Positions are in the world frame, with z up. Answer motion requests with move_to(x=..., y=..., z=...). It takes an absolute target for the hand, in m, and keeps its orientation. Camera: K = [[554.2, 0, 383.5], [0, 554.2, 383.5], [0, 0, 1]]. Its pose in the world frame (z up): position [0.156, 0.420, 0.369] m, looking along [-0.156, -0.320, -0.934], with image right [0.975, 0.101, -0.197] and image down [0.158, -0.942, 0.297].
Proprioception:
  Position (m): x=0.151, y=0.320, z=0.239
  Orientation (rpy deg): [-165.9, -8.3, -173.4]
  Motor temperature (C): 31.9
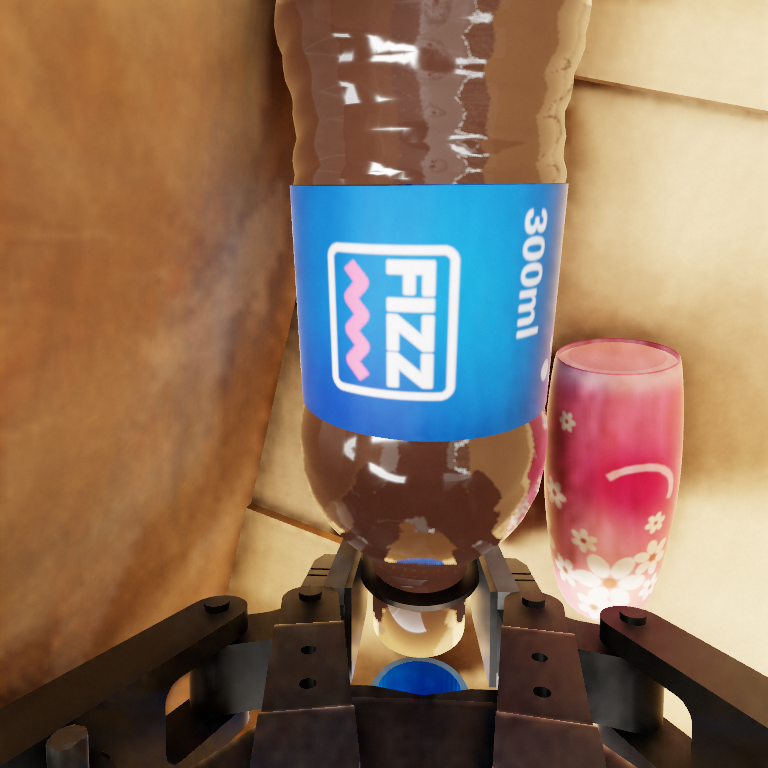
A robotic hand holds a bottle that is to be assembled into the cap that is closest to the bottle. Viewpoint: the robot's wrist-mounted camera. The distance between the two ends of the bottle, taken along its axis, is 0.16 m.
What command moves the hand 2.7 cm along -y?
move_to(x=0.151, y=0.293, z=0.239)
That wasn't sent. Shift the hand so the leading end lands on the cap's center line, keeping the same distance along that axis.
move_to(x=0.151, y=0.320, z=0.237)
